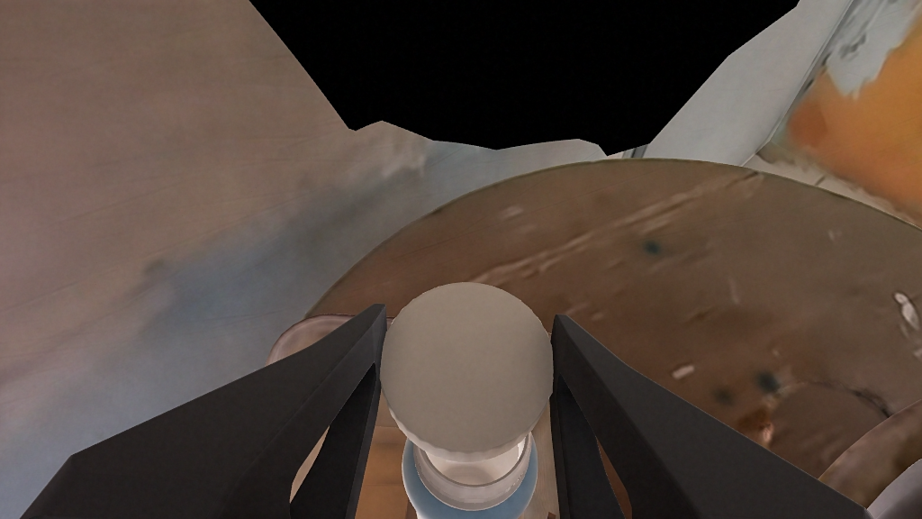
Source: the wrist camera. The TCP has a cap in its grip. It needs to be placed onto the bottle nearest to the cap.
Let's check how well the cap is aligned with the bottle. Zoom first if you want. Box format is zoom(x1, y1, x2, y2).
zoom(320, 219, 620, 519)
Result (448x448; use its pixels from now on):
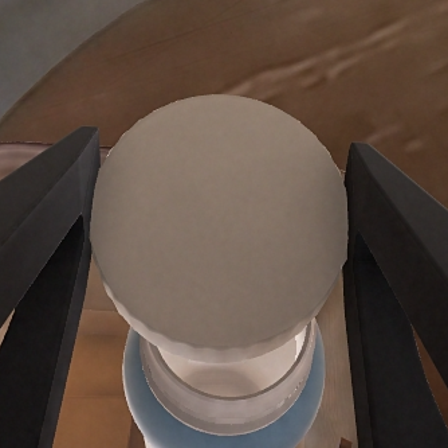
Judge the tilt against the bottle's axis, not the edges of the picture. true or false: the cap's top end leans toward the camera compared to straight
true
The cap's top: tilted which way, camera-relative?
Toward the camera.
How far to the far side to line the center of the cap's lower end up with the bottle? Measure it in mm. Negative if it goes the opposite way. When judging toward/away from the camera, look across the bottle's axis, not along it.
-2.1
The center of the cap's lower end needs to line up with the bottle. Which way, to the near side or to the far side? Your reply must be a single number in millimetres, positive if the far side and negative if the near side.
-2.1
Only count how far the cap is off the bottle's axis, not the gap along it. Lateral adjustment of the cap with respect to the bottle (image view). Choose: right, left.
Right
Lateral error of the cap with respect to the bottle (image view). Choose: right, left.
Left
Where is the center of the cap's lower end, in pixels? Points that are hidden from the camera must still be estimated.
[217, 236]
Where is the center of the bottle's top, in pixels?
[229, 313]
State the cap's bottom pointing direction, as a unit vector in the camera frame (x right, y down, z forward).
[-0.01, 0.48, 0.88]
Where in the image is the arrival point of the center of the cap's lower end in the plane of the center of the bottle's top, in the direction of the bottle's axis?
[214, 301]
